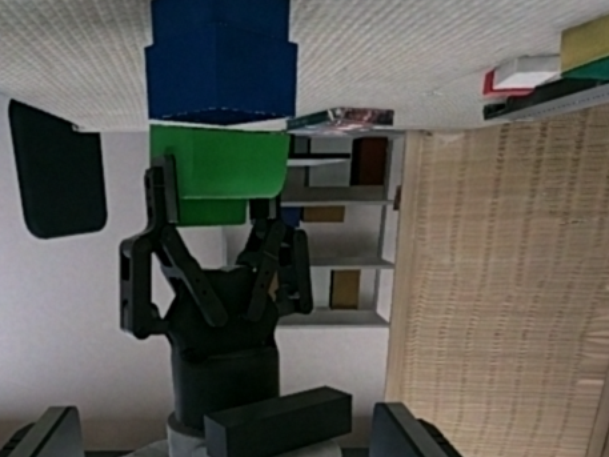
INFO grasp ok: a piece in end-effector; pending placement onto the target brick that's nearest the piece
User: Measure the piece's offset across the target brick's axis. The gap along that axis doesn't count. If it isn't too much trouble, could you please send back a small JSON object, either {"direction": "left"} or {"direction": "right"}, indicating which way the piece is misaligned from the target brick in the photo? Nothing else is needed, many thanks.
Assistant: {"direction": "left"}

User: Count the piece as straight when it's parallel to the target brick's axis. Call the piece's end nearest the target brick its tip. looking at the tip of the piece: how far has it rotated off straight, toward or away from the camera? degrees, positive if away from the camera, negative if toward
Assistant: -7°

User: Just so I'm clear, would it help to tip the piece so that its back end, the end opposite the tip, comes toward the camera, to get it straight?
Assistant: Yes

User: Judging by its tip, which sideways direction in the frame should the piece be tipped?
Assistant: Left

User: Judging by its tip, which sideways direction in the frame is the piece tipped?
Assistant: Right

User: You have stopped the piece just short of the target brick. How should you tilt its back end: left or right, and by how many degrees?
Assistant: Right, 4°
